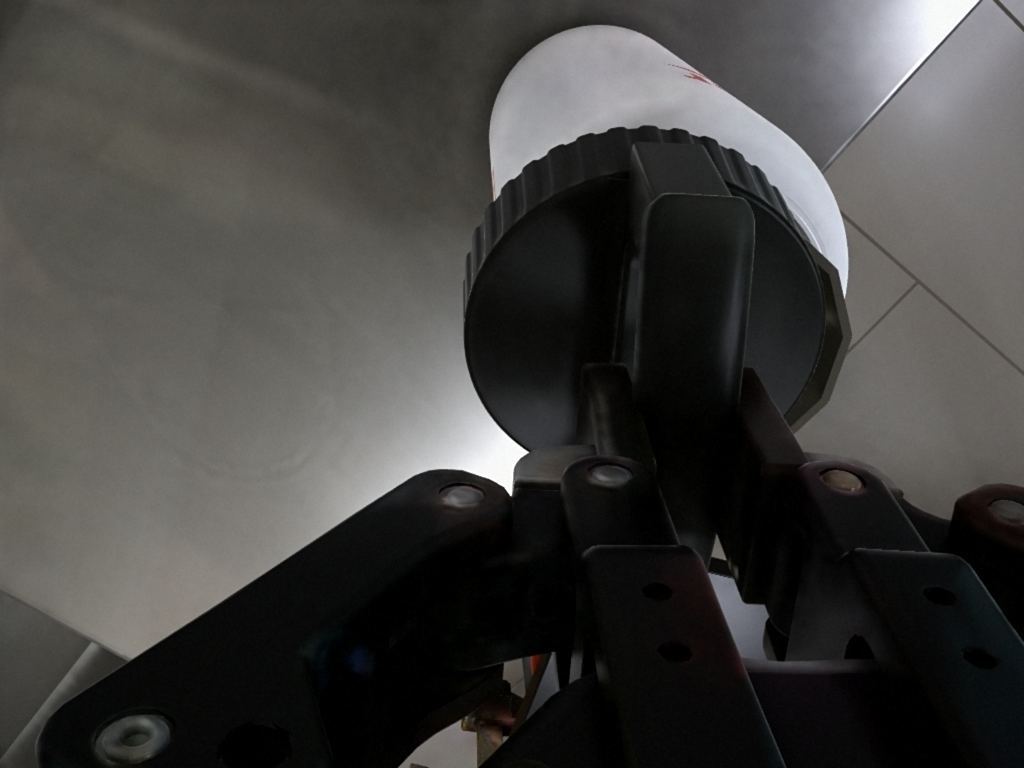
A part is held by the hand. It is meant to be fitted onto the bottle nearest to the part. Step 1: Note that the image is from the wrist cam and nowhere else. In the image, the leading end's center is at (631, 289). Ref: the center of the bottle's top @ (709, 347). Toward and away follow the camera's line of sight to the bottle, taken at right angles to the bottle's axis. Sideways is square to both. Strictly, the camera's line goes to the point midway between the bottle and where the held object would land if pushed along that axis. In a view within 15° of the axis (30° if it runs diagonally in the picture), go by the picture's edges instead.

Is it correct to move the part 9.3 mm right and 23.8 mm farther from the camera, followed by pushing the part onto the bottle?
Not yet. Tilt the part's tail end 4.9° right and 6.3° closer to the camera, pivoting on its leading end. Then make that move, and slide it straight on.
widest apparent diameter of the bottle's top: 286 px
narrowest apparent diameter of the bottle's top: 250 px
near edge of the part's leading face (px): (556, 144)
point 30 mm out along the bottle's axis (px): (742, 407)
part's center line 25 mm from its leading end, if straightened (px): (650, 334)
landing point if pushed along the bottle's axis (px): (626, 275)
